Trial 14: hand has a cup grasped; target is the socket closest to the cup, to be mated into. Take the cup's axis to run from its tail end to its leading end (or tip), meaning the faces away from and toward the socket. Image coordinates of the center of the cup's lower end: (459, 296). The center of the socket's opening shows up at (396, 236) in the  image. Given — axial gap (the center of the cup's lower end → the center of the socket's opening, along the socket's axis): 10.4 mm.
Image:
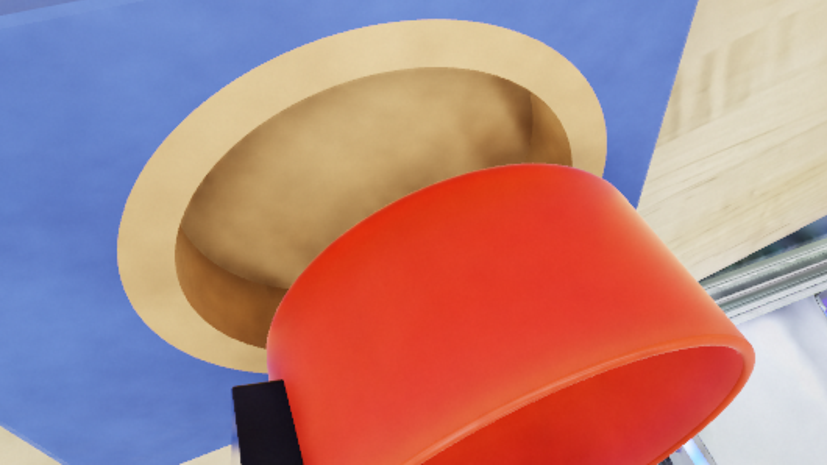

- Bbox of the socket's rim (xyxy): [176, 67, 571, 352]
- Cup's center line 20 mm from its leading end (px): (503, 392)
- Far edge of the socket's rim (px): (438, 324)
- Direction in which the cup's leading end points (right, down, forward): [-0.38, -0.68, 0.63]
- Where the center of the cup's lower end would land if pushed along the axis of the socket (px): (440, 255)
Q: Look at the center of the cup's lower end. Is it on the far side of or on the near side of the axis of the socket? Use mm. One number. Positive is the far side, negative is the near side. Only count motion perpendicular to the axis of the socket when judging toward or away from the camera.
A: +11
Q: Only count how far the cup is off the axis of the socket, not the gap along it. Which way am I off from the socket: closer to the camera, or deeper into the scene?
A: Deeper into the scene.
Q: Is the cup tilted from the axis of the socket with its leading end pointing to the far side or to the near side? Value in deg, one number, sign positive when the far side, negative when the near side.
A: -1
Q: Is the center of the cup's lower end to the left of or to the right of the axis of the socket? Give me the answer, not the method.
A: Right
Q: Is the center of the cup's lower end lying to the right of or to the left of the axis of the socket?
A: Right
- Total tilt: 1 deg
